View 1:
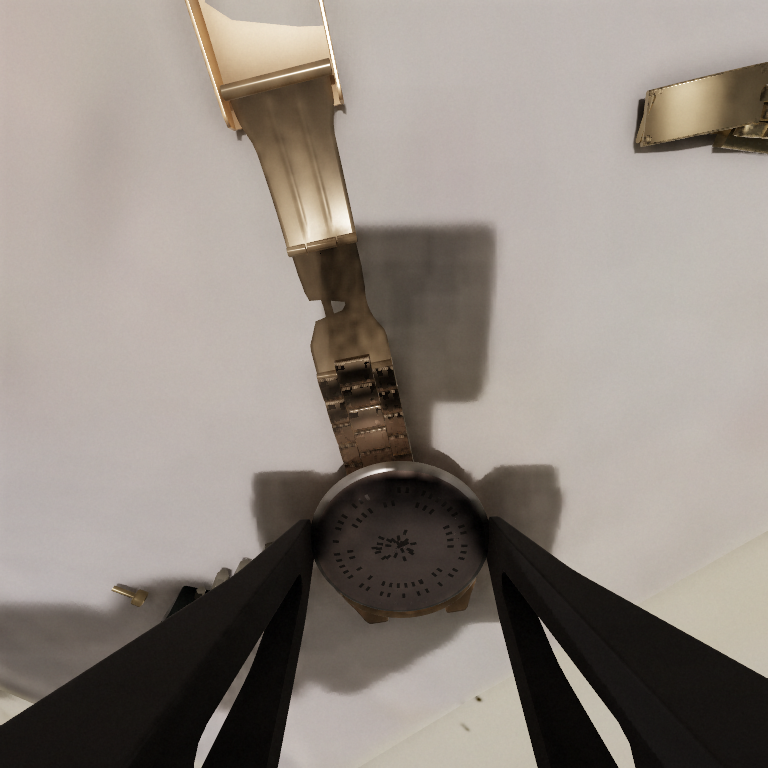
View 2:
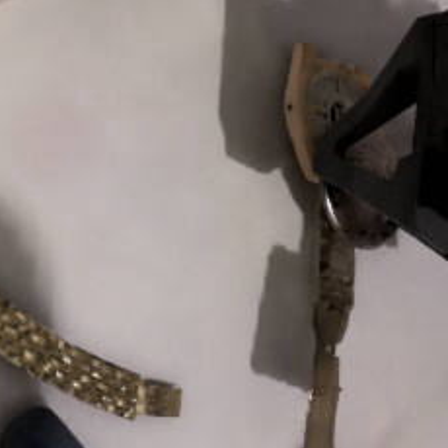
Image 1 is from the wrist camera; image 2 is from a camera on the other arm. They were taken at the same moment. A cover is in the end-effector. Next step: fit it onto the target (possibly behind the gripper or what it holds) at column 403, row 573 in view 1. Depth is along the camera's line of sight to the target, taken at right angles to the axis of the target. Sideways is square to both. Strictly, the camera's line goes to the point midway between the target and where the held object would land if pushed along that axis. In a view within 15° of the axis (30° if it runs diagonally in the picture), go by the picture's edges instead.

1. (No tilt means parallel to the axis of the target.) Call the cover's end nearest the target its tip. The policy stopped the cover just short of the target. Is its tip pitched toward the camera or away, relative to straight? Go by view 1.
Its tip is pitched away from the camera.

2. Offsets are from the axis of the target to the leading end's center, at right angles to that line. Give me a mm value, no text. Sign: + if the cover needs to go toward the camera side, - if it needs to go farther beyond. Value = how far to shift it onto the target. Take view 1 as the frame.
-28.0

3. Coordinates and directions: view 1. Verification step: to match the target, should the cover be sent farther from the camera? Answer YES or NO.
YES
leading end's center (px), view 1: [399, 539]
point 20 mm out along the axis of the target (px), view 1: [407, 632]
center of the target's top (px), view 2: [348, 121]
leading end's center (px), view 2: [363, 182]
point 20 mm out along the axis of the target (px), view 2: [381, 112]
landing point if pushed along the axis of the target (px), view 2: [347, 185]
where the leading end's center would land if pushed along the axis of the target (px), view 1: [397, 514]
